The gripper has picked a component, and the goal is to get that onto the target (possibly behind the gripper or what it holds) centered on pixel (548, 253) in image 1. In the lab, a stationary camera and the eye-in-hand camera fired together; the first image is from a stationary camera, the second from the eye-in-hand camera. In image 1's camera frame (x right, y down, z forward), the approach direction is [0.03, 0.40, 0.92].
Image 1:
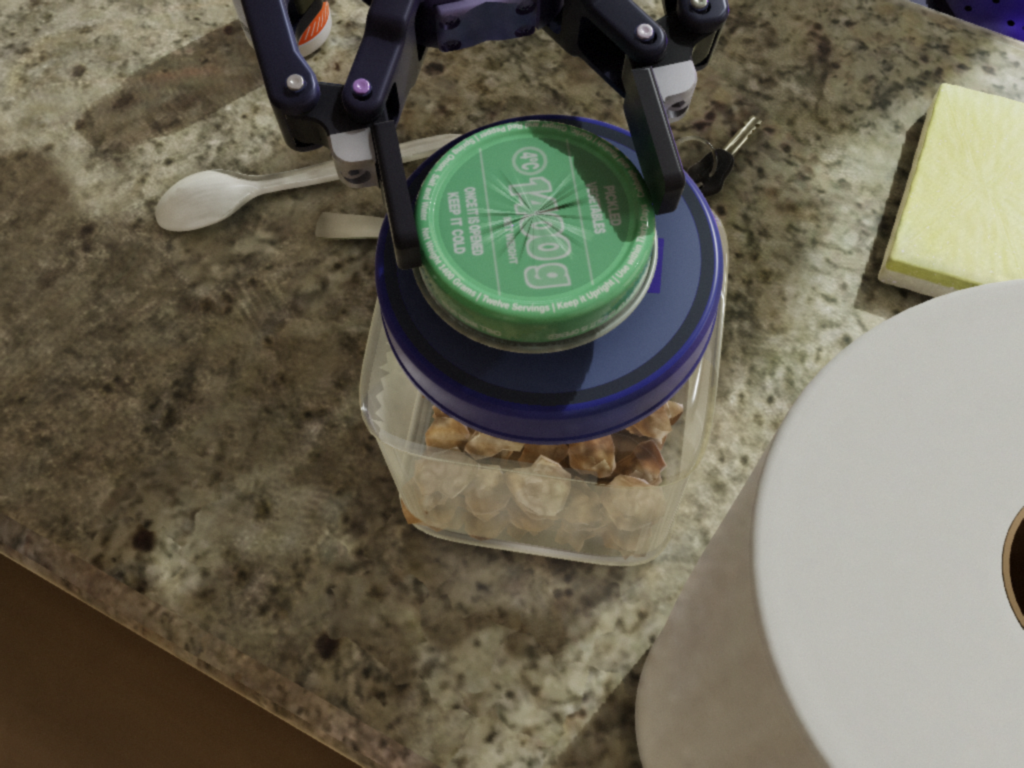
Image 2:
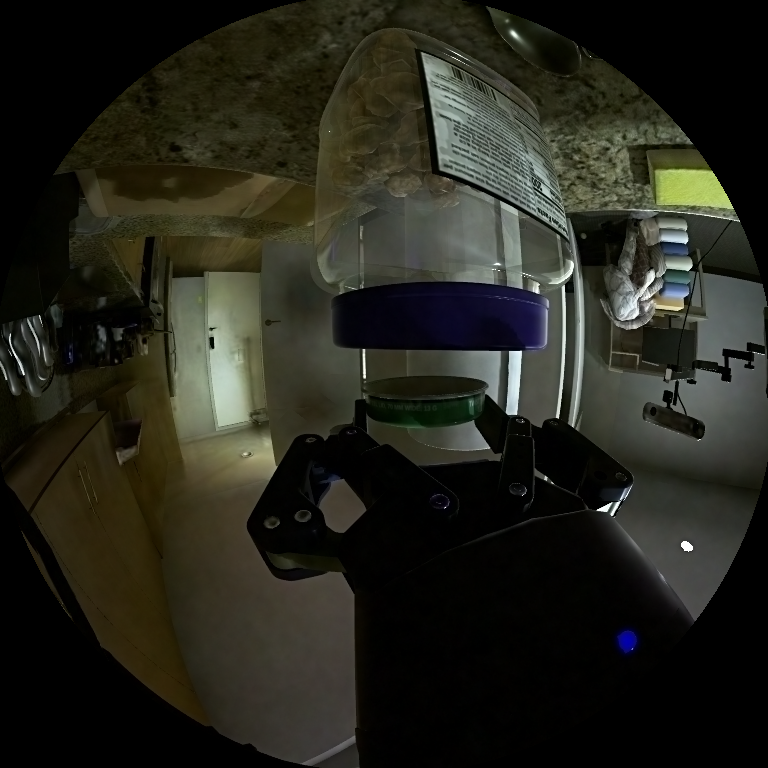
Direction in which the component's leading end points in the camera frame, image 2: [-0.04, -0.99, -0.15]
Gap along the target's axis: 23 mm

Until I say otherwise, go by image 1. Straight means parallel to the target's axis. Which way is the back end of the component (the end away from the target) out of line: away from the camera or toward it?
Away from the camera

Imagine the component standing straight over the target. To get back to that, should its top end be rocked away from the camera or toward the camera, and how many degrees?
Toward the camera, 2 degrees.

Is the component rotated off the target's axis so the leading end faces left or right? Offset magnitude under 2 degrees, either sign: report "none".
none
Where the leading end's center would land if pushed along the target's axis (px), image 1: (534, 281)
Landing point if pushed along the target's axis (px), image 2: (424, 344)
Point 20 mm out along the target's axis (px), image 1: (548, 219)
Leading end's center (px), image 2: (424, 383)
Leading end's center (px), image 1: (533, 244)

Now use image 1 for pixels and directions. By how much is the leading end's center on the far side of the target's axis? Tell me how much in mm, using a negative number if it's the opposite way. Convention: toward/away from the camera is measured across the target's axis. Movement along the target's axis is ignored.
-10

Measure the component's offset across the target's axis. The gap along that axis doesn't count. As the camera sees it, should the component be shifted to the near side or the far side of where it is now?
the far side
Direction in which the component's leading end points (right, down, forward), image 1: [0.01, 0.43, 0.90]
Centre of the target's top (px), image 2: (439, 344)
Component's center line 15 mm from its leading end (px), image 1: (533, 216)
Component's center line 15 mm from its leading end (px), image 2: (424, 408)

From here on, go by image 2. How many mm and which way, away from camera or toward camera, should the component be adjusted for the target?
7 mm toward the camera.

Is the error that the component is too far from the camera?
Yes

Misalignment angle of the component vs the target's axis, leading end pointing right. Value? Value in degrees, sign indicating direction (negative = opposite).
-2

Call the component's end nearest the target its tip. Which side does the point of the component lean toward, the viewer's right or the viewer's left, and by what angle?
The viewer's left, 2°
